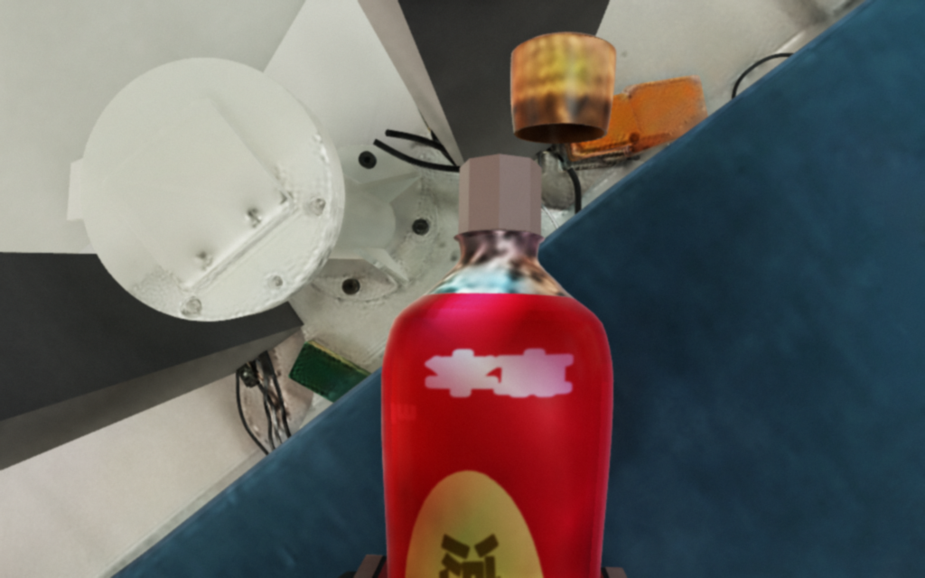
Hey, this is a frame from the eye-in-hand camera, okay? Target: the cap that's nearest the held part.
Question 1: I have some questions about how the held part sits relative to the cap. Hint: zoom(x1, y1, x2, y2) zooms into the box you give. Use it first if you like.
zoom(340, 20, 760, 440)
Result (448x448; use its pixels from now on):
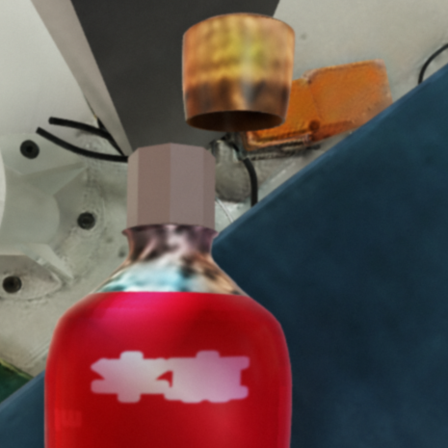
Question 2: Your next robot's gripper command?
Tilt the held part's tail end 8° further from the camera, pivoting on its leading end. Move the held part 17.6 mm to the right. Then push it straight in.
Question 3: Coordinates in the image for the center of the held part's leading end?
(171, 157)
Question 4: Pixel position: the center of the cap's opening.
(235, 121)
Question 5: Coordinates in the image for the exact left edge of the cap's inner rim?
(188, 121)
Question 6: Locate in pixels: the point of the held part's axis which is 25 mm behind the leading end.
(169, 243)
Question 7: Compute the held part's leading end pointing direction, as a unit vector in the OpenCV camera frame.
[0.02, -0.99, 0.10]
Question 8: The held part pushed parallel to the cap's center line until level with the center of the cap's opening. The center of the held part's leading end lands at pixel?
(172, 122)
